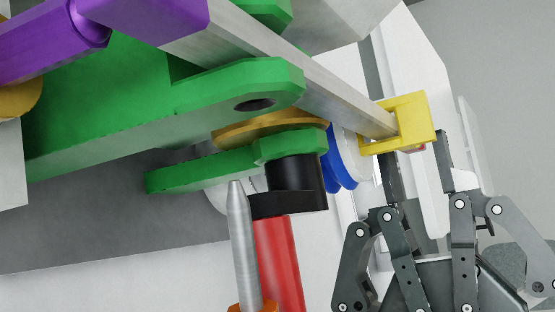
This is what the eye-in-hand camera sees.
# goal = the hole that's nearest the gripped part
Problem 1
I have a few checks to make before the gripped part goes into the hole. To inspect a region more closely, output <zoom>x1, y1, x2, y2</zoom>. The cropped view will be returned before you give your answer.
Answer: <zoom>70, 22, 360, 312</zoom>
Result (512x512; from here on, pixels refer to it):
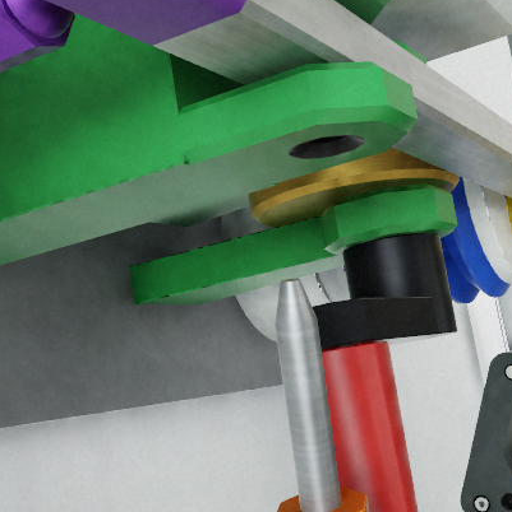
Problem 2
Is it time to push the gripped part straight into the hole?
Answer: Not yet. Swing the gripped part's rear end 15.3° nearer to the camera, pivoting on its leading end. Shift the gripped part 8 mm to the right and 6 mm nearer to the camera. Then push it straight in.
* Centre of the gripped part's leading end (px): (290, 280)
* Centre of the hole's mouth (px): (326, 147)
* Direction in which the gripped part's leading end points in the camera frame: [-0.13, -0.99, -0.10]
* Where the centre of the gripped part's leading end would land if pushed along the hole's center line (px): (272, 167)
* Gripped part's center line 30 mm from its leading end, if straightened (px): (324, 498)
